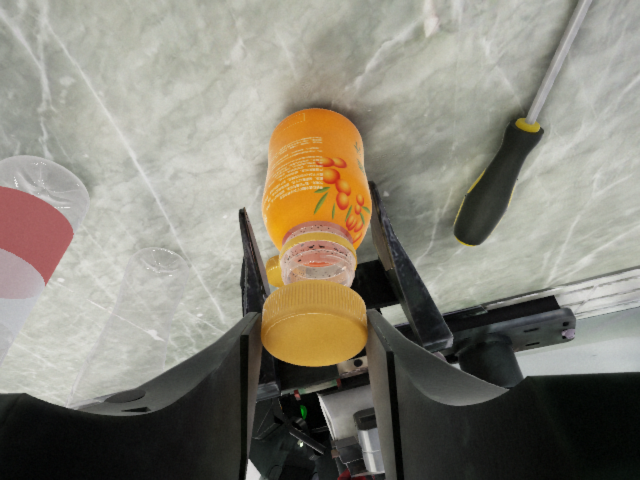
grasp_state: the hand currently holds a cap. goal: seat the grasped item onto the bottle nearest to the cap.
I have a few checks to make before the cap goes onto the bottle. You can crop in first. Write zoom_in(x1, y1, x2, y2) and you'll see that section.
zoom_in(190, 160, 430, 400)
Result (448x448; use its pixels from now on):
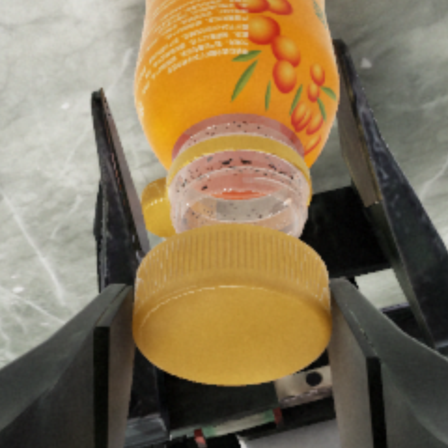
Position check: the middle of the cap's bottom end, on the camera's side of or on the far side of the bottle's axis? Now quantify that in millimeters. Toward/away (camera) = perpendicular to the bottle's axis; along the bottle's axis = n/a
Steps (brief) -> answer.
Leading end at (232, 285), bottle at (239, 227)
Gap along the axis ≈ 30.7 mm
Pushed straight on, it lands at (231, 172)
Its miss has a component of 54.6 px towards the camera
Scale that way ≈ 2.39 px/mm
Offset = 54.6 / 2.39 = 22.8 mm
Final answer: 22.8 mm to the camera's side
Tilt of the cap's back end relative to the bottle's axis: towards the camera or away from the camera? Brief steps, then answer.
If it were straight, the cap would be seen about 60° from end-on
It's seen about 55° from end-on
Its back end leans 60 - 55 = 5° towards the camera, so its leading end points away from the camera
Final answer: Towards
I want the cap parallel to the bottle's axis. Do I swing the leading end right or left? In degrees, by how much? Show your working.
Leading end at (232, 285)
10 mm back along its center line: (232, 326)
If it were straight, that would be at (232, 329)
The difference has a component of 0.4 px left
At about 4.98 px/mm, that's 0.4 / 4.98 = 0.1 mm
Its back end leans asin(0.1 / 10) = 1° that way, so its leading end points right
Final answer: 1° left
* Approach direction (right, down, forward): [-0.02, -0.75, 0.66]
